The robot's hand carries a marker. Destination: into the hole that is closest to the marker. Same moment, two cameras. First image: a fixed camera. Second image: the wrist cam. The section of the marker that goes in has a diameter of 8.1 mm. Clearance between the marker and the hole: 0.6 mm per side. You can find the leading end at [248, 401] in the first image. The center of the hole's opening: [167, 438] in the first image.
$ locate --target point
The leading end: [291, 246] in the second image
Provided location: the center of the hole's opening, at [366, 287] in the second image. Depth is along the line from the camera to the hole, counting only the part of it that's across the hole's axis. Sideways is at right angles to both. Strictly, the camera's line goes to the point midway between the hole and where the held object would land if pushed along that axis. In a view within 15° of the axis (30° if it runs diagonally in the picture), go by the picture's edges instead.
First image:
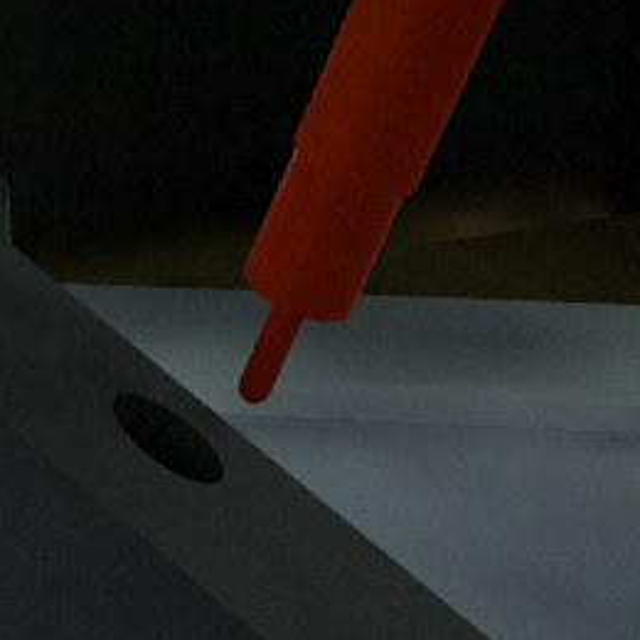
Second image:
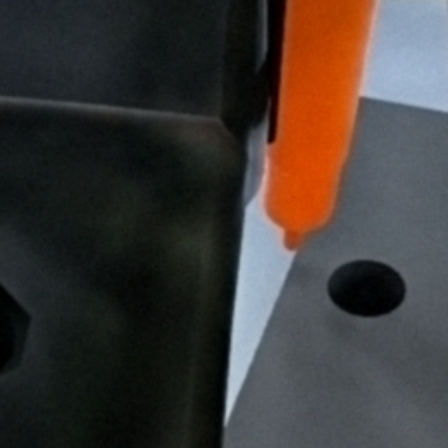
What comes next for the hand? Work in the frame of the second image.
Tilt the marker's back end 5° left and 13° farther from the camera, pivoting on its leading end. Move the marker 9.1 mm right and 4.1 mm closer to the camera. Then slide it straight in.

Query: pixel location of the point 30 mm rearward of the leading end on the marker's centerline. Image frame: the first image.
[409, 37]

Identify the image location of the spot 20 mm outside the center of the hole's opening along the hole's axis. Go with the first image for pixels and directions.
[336, 219]

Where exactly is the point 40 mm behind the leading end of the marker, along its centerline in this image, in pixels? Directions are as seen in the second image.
[325, 19]

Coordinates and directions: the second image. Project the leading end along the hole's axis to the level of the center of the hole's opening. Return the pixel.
[291, 259]

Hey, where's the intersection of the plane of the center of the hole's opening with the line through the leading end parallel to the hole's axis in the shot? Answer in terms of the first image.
[231, 424]
